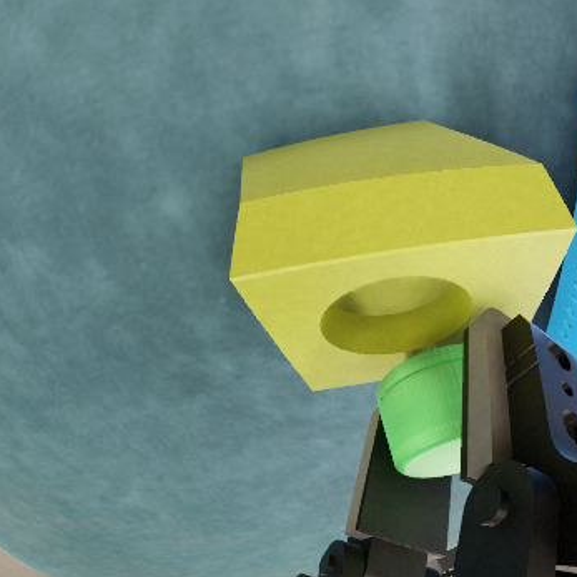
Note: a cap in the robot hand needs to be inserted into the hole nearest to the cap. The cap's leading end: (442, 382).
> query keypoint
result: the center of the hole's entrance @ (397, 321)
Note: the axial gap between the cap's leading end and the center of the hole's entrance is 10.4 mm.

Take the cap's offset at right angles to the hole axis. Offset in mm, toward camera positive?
-13.7 mm
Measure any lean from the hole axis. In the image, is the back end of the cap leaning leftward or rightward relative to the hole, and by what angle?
Rightward, 3.4°
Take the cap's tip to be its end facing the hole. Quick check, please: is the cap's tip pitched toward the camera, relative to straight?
No
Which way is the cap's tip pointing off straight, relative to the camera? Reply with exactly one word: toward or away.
away
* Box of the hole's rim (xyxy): [319, 276, 472, 354]
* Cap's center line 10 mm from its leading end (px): (454, 421)
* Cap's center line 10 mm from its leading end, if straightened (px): (451, 423)
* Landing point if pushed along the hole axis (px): (433, 342)
